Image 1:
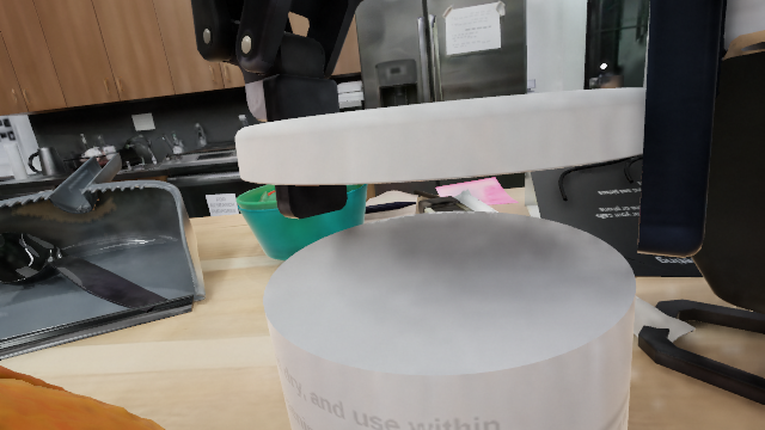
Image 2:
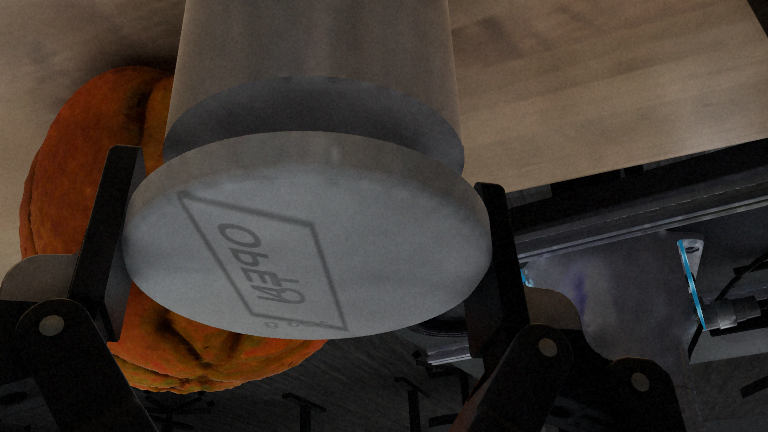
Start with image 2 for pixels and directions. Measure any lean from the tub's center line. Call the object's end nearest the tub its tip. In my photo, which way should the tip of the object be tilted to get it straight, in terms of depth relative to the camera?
Toward the camera
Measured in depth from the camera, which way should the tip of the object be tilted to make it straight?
Toward the camera
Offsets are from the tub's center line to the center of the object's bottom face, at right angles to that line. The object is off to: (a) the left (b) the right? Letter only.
a
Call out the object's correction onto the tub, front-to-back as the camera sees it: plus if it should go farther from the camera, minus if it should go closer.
+5.4 mm
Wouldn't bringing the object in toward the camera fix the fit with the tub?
No
